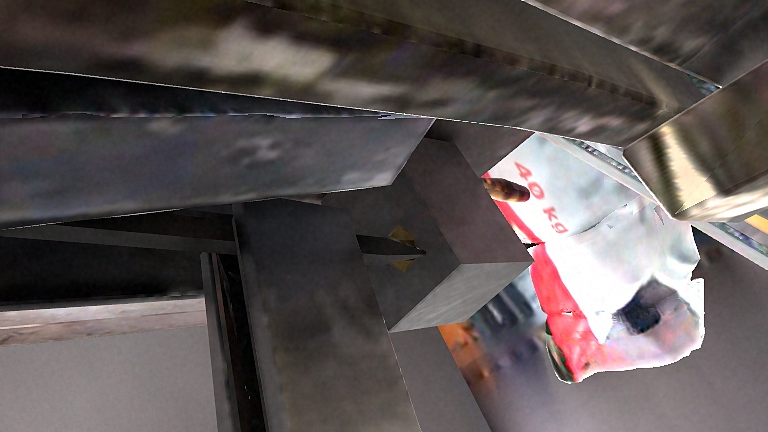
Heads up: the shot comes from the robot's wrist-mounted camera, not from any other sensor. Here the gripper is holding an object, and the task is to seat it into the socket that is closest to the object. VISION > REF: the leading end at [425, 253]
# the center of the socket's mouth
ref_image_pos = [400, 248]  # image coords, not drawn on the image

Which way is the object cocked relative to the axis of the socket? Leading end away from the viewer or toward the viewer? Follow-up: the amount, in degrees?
Toward, 10.6°
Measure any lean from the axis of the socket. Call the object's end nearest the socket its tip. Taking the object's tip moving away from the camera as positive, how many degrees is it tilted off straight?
-10.6°
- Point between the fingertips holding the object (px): [274, 235]
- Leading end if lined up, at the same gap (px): [396, 248]
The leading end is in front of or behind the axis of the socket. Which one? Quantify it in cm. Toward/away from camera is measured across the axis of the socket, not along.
In front, 0.91 cm
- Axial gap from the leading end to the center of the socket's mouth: 0.15 cm
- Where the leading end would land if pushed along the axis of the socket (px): [429, 253]
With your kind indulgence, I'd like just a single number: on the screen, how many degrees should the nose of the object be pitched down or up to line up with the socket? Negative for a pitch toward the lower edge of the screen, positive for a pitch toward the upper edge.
+5.0°
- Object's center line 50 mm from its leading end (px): [225, 233]
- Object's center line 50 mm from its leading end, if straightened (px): [249, 256]
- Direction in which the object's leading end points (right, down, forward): [0.80, 0.11, 0.59]
